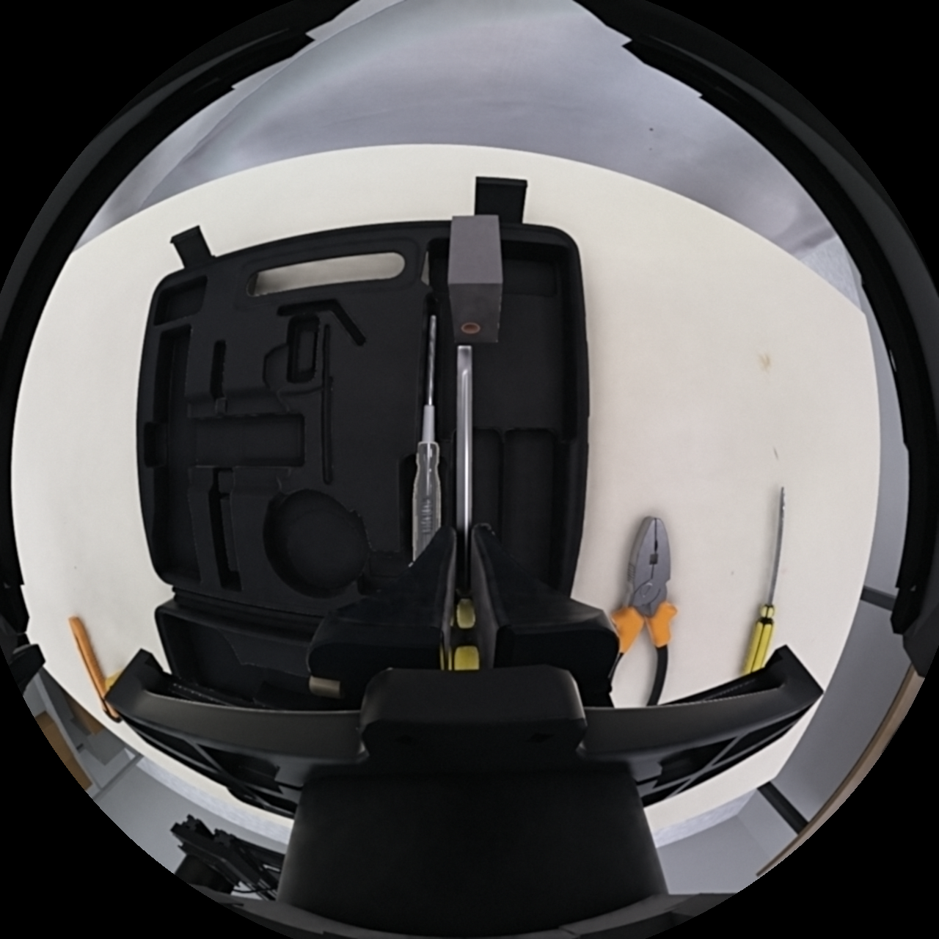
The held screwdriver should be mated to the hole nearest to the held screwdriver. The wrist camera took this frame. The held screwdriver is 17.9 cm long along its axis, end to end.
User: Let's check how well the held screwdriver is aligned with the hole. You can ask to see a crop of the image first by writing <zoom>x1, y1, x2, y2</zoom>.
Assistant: <zoom>410, 310, 530, 430</zoom>
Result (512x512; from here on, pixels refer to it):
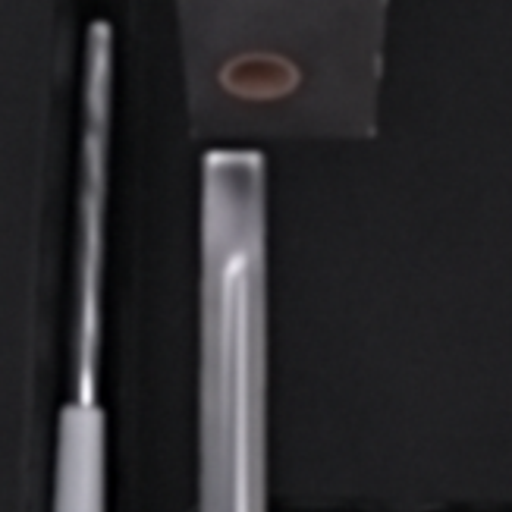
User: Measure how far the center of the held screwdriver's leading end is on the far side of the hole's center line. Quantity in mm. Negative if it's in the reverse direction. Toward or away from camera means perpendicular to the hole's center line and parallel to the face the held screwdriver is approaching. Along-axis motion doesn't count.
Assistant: 5.8
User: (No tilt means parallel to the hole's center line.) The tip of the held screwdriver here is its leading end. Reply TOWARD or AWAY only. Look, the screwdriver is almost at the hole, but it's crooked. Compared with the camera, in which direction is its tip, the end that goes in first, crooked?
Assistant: TOWARD
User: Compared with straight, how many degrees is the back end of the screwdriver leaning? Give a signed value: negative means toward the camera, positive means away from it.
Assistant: +10°
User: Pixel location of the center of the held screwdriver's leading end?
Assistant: [233, 156]
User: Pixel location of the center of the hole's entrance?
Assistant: [259, 76]
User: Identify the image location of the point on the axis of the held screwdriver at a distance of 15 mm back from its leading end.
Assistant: [233, 321]
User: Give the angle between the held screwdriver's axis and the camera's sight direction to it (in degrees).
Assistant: 68
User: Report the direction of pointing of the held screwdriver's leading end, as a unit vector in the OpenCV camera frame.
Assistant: [0.00, -1.00, 0.03]
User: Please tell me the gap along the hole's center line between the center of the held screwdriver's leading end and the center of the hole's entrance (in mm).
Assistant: 4.6
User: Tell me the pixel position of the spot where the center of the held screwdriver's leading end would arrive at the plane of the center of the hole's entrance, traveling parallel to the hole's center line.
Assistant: [234, 113]
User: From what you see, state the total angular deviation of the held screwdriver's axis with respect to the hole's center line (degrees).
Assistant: 10
